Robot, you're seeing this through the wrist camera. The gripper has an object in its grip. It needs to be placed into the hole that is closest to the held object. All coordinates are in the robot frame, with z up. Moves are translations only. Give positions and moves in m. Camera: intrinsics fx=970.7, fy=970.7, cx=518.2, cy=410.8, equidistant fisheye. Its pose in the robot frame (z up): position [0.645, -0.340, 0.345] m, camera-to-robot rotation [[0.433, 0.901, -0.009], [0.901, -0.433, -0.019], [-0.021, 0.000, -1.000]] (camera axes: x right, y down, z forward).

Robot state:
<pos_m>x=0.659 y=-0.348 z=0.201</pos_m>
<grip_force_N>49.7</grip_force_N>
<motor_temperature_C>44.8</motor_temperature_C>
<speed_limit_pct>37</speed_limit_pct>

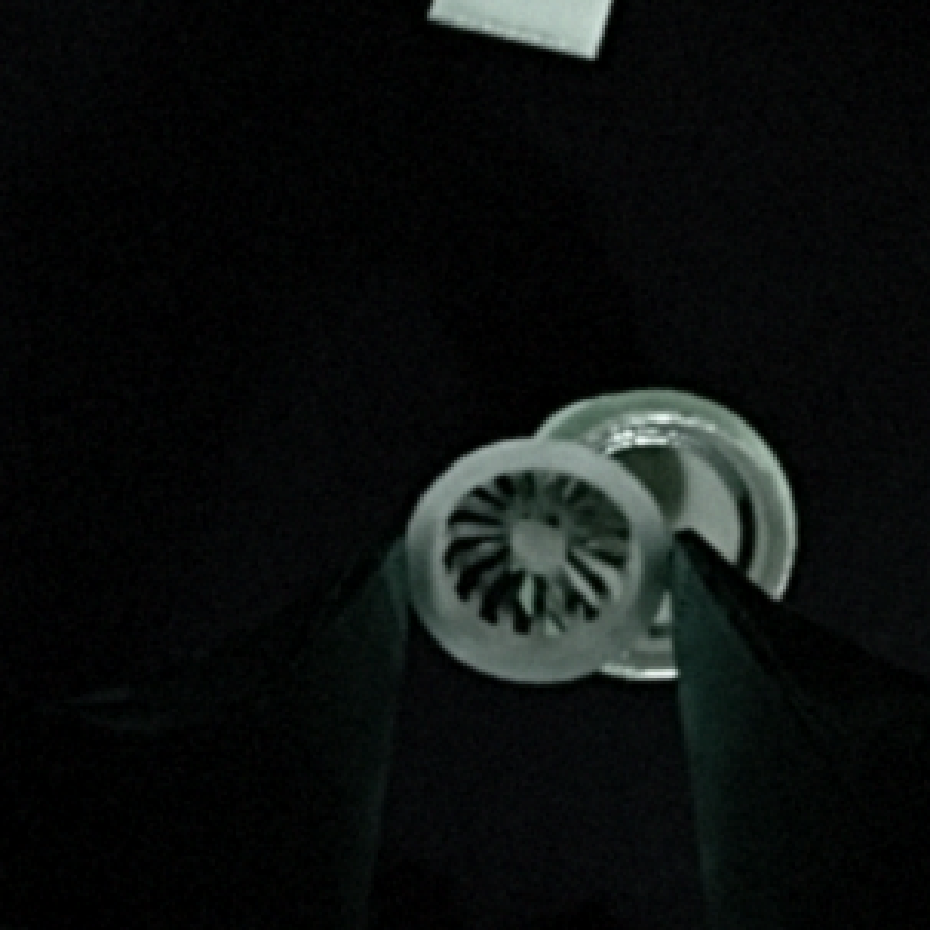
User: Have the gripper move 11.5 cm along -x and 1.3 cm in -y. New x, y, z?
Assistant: x=0.544 y=-0.361 z=0.201
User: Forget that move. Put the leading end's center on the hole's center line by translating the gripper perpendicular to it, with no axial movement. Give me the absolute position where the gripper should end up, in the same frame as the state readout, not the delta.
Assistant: x=0.674 y=-0.330 z=0.201
